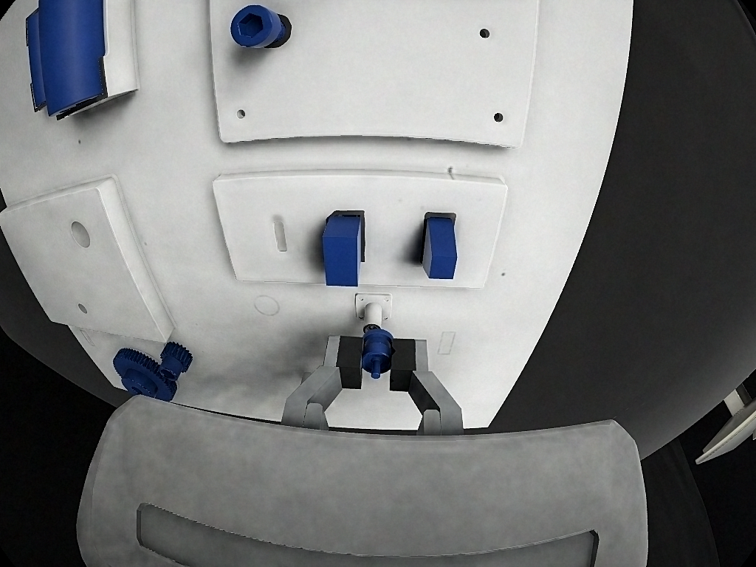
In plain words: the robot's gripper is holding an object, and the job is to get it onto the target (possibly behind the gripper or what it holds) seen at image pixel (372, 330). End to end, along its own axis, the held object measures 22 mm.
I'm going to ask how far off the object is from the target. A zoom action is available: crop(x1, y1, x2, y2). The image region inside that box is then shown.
crop(300, 300, 410, 410)
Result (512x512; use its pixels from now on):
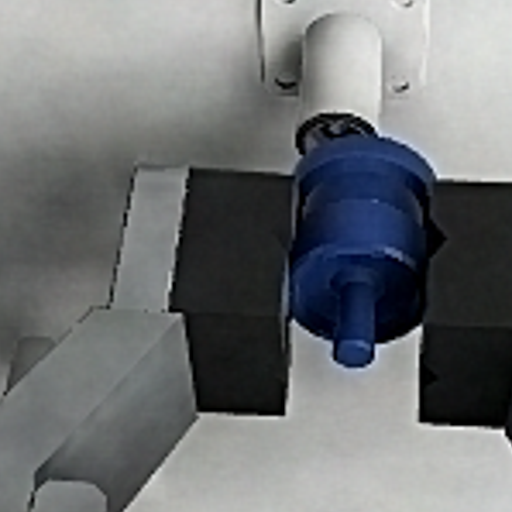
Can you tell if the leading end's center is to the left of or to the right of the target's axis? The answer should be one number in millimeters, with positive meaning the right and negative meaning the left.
+3
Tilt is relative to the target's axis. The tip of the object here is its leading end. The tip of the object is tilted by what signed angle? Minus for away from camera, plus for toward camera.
-7°
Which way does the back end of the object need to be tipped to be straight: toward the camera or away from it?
The back end needs to be tipped away from the camera.
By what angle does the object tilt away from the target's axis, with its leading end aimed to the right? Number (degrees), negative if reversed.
+1
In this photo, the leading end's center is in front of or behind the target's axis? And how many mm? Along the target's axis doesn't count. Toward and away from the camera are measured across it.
0 mm
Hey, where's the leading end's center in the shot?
(364, 189)
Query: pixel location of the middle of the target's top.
(337, 145)
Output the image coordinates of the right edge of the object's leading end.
(439, 193)
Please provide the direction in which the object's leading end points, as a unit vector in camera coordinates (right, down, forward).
[0.04, -0.51, 0.86]
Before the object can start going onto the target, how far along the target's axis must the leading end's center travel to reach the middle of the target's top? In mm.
6 mm
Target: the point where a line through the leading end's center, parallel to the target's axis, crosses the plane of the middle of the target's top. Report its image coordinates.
(365, 145)
